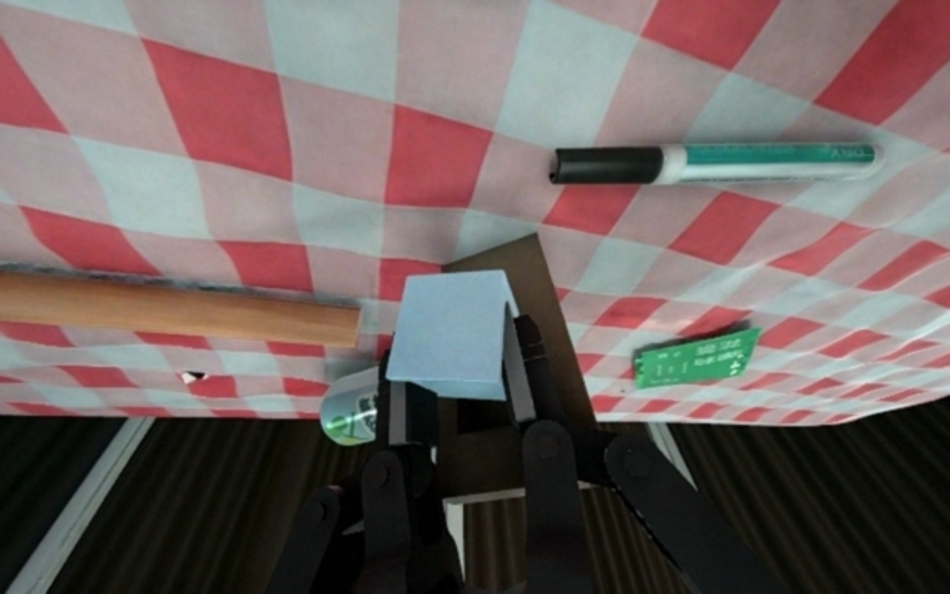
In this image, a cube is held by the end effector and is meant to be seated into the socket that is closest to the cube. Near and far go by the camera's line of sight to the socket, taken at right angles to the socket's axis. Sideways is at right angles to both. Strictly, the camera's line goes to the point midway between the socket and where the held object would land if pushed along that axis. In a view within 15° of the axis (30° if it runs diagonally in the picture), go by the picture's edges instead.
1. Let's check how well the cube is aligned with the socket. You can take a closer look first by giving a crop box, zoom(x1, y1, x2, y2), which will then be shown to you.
zoom(420, 220, 670, 470)
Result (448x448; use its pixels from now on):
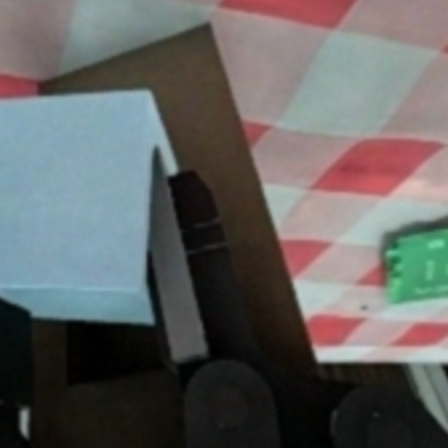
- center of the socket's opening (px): (143,280)
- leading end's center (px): (100,239)
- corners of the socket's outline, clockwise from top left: (64,226), (210,186), (249,352), (67,387)
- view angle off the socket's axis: 30°
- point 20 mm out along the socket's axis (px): (111,239)
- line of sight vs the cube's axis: 22°
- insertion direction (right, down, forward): [0.38, 0.60, 0.71]
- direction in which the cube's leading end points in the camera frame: [0.26, 0.44, 0.86]
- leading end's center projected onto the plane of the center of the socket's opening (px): (113,256)
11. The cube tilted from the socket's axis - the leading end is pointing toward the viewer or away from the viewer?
away
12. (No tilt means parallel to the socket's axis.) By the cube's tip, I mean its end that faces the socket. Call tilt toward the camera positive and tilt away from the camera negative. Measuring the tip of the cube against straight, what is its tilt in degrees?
-14°
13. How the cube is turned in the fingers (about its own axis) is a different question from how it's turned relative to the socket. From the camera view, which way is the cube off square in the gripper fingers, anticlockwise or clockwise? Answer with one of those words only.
clockwise
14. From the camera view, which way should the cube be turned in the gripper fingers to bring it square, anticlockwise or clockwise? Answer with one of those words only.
anticlockwise
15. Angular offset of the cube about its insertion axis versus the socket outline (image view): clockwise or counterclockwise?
clockwise
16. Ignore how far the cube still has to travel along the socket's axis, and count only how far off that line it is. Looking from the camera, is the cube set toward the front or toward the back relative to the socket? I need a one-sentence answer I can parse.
It is set toward the back.
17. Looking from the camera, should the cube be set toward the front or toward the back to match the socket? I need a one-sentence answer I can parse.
It should be set toward the front.
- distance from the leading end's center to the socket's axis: 10 mm
